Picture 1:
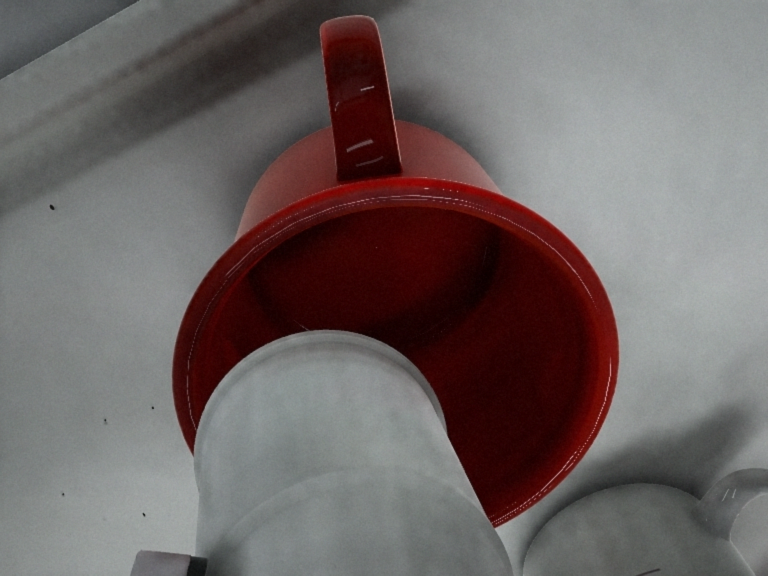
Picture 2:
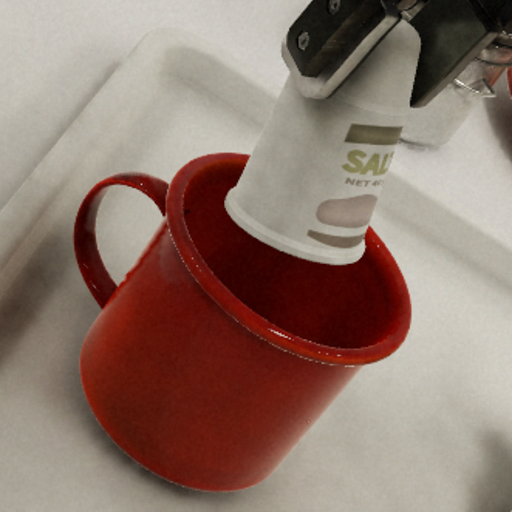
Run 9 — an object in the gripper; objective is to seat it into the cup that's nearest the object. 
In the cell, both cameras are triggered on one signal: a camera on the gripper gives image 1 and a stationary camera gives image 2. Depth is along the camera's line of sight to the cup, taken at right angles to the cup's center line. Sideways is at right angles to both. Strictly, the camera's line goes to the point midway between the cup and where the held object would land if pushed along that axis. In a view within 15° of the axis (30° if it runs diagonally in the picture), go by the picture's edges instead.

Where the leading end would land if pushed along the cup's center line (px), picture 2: (269, 261)
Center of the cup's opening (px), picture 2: (297, 250)
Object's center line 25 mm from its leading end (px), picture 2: (323, 155)
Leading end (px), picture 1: (323, 450)
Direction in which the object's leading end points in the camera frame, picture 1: [-0.17, -0.17, 0.97]
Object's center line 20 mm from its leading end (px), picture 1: (334, 503)
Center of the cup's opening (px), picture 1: (401, 398)
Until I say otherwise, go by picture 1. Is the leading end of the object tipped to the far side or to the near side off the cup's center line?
Far side
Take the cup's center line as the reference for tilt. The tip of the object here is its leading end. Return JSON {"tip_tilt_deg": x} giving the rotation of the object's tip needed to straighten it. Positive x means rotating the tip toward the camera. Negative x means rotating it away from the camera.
{"tip_tilt_deg": 15}
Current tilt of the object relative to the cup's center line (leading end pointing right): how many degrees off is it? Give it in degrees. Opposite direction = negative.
-6
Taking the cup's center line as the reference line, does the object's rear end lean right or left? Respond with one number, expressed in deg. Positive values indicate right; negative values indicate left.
6
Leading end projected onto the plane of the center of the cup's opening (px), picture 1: (323, 401)
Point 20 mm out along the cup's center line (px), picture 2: (329, 207)
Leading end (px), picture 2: (293, 227)
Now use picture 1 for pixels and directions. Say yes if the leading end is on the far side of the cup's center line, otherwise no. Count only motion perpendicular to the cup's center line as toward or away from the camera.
No
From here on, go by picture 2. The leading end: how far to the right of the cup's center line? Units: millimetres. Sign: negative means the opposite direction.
-5
